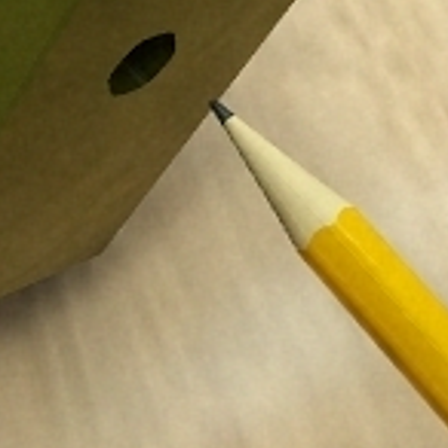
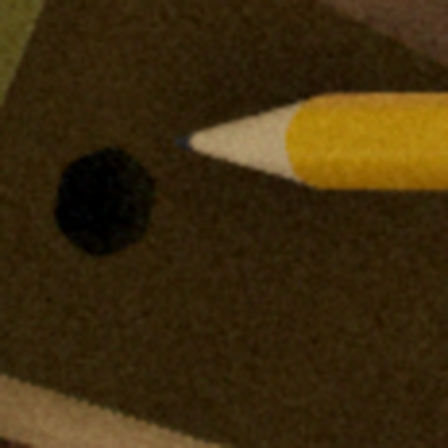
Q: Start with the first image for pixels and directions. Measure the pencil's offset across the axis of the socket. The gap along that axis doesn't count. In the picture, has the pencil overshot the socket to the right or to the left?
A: It has overshot to the right.
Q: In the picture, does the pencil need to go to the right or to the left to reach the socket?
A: It needs to go to the left.
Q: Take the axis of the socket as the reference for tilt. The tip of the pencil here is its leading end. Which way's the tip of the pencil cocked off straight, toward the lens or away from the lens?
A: Toward
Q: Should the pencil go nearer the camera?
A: Yes
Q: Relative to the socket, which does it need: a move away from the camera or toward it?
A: toward
